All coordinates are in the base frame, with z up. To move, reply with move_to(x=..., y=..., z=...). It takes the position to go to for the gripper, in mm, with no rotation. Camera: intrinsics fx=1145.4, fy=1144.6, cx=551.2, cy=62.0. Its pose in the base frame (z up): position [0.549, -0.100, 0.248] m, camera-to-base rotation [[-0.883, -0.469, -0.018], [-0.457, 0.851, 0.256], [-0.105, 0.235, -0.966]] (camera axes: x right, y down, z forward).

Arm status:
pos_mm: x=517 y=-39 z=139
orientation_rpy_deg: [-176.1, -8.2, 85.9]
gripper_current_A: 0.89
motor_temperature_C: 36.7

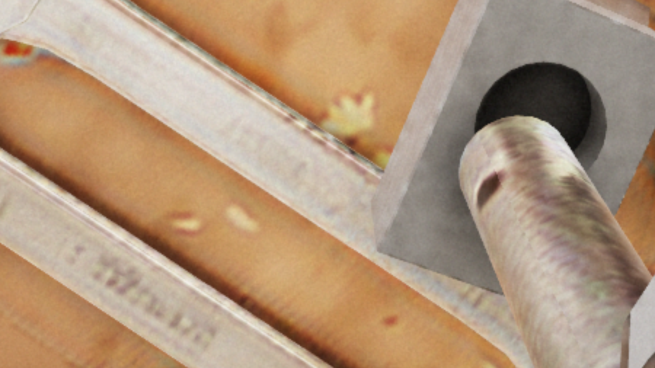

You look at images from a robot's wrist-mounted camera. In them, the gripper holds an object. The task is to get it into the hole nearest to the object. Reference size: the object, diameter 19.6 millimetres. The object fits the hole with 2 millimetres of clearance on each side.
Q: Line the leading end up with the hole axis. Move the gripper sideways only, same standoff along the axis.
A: move_to(x=515, y=-47, z=137)
